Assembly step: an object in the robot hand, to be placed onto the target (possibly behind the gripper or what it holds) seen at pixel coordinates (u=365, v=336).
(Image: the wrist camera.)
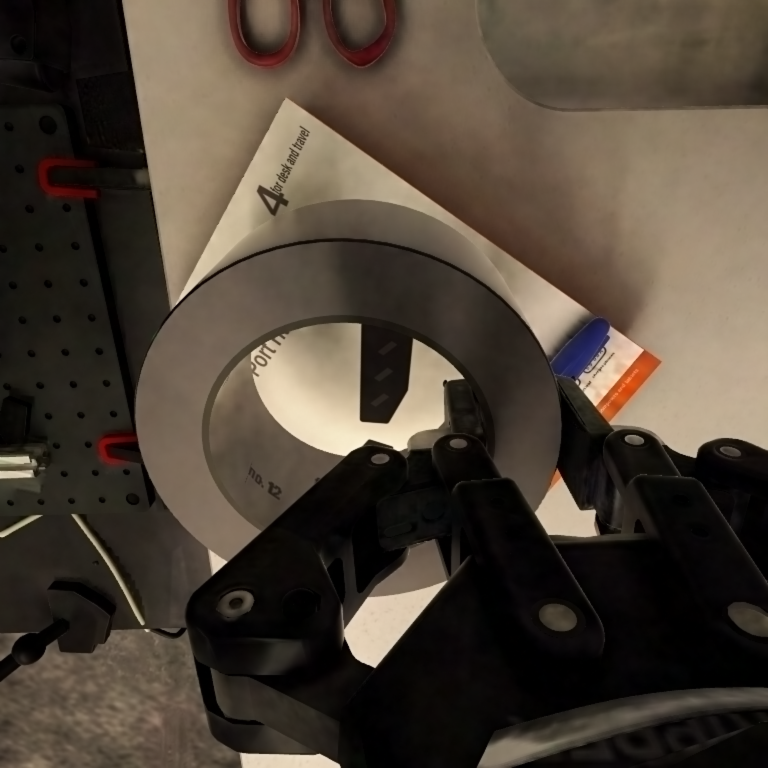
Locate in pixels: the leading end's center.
(358, 369)

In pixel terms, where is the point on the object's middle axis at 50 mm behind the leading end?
(348, 451)

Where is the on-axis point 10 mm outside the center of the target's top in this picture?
(365, 343)

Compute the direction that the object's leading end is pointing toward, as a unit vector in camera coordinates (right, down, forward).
[0.02, -0.48, 0.88]

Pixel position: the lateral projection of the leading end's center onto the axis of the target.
(362, 373)

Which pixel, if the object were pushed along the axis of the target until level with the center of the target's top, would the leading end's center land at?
(362, 333)

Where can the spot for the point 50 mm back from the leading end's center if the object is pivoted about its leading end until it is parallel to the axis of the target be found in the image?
(352, 429)

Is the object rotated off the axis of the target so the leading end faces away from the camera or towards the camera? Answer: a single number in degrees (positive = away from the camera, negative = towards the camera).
-8

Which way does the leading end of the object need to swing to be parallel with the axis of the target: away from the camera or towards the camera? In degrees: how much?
away, 8°

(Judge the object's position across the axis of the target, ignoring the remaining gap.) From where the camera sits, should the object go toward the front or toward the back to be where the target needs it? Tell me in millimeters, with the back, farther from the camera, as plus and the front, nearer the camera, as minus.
+1 mm

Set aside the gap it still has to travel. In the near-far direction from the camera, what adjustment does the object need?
Move it farther from the camera.

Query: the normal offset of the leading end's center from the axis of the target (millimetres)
2 mm
